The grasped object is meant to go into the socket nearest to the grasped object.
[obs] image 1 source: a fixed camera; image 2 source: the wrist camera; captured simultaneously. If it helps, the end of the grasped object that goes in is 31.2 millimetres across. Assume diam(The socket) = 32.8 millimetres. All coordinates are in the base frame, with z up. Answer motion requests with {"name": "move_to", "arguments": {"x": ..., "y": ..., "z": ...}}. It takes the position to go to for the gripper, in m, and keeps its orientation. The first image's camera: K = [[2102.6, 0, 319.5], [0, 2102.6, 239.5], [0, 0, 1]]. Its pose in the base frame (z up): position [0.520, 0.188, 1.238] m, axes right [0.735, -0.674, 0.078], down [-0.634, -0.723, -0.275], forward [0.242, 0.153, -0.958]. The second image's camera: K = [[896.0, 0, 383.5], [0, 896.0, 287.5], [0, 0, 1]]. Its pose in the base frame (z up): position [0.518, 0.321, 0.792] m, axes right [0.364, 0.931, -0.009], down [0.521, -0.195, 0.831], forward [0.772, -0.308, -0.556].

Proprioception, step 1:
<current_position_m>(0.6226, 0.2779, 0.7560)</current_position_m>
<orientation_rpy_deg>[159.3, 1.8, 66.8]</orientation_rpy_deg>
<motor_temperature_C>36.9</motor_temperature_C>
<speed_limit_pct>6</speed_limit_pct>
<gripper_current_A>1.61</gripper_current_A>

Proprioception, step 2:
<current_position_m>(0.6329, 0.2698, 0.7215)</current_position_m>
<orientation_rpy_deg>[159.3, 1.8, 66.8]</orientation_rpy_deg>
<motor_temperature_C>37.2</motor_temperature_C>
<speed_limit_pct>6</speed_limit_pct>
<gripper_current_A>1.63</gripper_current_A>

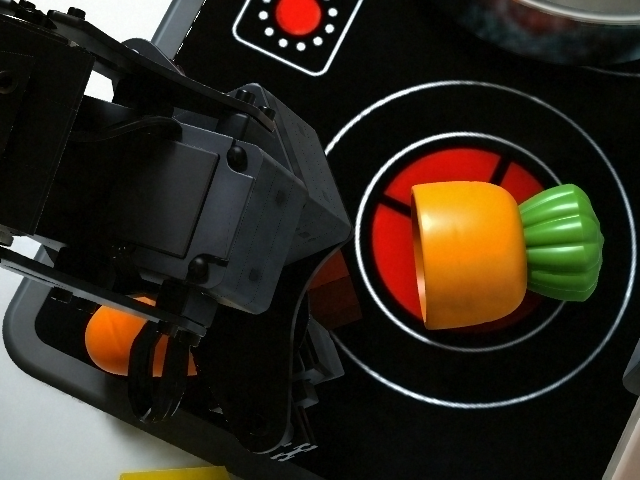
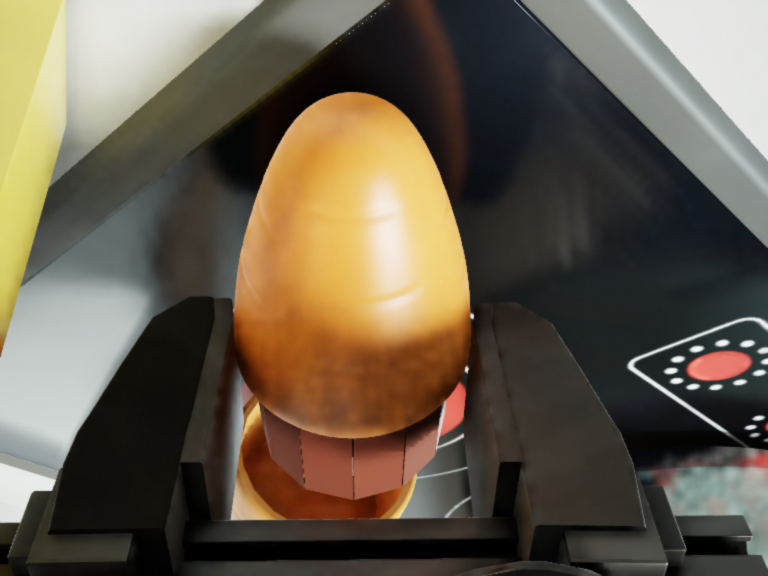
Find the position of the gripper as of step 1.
(0.6226, 0.2779, 0.7560)

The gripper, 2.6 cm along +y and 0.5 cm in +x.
{"name": "move_to", "arguments": {"x": 0.6379, "y": 0.2958, "z": 0.7215}}

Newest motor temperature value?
37.2 C
